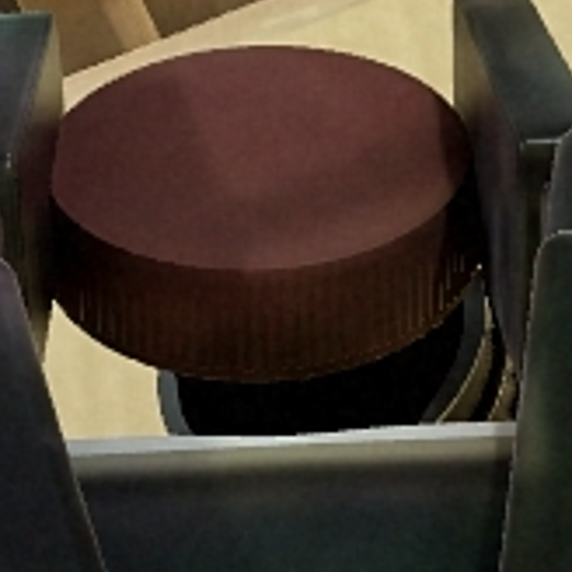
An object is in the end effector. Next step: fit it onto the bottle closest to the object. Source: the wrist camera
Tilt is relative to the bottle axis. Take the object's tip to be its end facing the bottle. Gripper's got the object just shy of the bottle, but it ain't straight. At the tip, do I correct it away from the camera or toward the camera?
Away
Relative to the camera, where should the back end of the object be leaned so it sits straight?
Toward the camera
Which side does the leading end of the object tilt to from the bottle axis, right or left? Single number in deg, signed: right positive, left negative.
-21
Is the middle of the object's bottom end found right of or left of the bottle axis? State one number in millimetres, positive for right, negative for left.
-0.3
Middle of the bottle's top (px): [315, 335]
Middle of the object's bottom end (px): [260, 240]
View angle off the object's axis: 56°
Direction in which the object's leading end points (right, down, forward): [0.05, 0.93, 0.37]
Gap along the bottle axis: 14.5 mm
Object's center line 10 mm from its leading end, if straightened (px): [221, 167]
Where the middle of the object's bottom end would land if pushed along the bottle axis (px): [313, 337]
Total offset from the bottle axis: 0.3 mm
